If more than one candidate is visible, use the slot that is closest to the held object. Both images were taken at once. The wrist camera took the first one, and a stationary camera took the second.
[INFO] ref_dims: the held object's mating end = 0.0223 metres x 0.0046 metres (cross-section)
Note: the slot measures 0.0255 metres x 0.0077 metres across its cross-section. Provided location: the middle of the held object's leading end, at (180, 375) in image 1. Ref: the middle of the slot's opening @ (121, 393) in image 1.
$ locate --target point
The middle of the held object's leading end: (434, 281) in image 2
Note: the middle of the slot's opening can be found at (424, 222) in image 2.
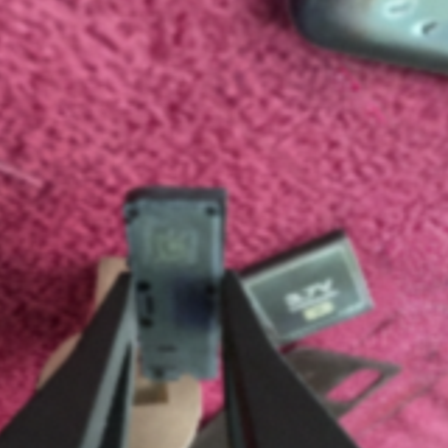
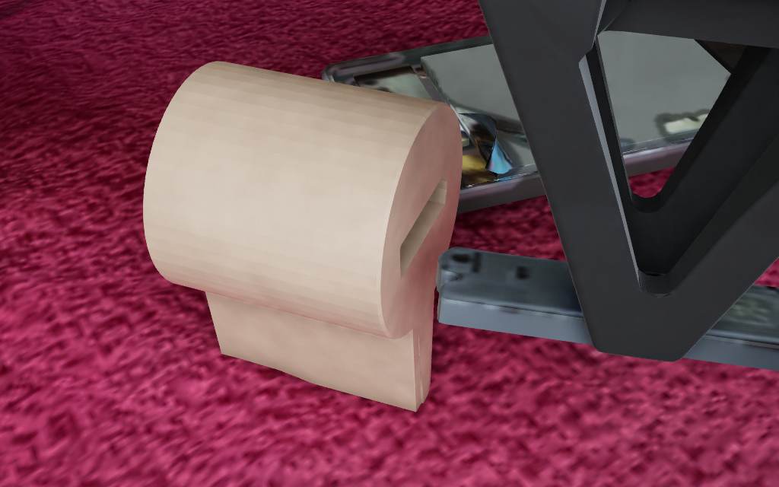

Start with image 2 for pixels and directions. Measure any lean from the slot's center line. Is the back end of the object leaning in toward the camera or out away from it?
away

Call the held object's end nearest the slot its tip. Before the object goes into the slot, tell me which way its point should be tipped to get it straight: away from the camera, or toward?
Away

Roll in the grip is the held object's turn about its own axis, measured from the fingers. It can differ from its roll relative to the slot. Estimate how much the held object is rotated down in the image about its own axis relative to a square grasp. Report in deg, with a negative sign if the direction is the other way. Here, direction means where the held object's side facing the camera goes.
-5

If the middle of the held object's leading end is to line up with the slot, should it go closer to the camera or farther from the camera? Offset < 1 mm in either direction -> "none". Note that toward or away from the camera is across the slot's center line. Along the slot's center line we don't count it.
Farther

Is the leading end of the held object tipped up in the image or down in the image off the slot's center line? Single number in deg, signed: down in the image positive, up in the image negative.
6

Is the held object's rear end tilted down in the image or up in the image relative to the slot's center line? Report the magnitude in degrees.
6° up

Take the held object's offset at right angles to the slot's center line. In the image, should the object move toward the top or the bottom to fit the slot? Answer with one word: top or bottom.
top

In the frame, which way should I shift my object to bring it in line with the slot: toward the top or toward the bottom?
top

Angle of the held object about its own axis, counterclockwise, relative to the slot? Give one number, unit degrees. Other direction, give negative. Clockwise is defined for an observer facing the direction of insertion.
-14
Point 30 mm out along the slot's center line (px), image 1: (141, 329)
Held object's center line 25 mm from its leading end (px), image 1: (178, 317)
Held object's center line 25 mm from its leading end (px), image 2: (576, 299)
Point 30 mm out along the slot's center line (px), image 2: (581, 257)
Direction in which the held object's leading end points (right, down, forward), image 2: [-0.99, -0.13, 0.08]
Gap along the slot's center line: 7.4 mm
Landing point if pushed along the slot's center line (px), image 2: (395, 271)
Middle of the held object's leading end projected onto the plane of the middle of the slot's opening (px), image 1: (175, 389)
